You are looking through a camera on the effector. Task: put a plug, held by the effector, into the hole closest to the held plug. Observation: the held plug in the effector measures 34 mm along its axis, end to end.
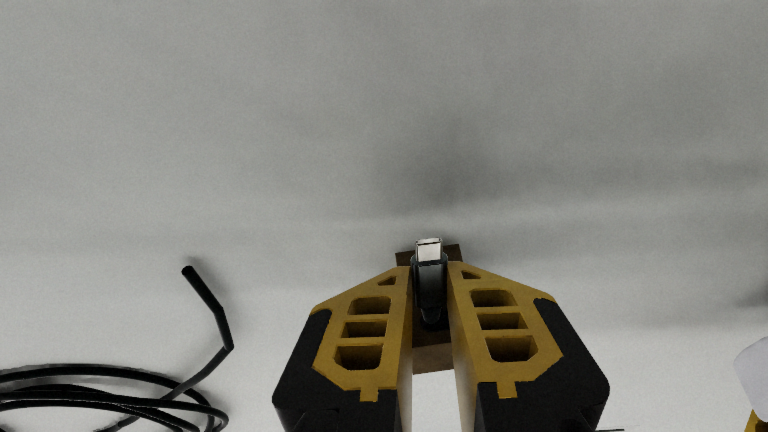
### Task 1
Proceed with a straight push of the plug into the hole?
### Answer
Not yet. Swing the plug's tail end 16 degrees nearer to the camera, pivoting on its leading end. Move the plug 2.9 mm to the right and 0.6 mm further from the camera. Then guide it straight in.
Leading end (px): (431, 318)
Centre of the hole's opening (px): (440, 320)
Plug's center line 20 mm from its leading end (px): (429, 275)
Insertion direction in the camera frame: [0.12, 0.60, 0.79]
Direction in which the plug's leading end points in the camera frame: [0.08, 0.80, 0.60]
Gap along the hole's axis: 2.6 mm
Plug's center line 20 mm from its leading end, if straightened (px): (428, 289)
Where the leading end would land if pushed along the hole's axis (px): (431, 322)
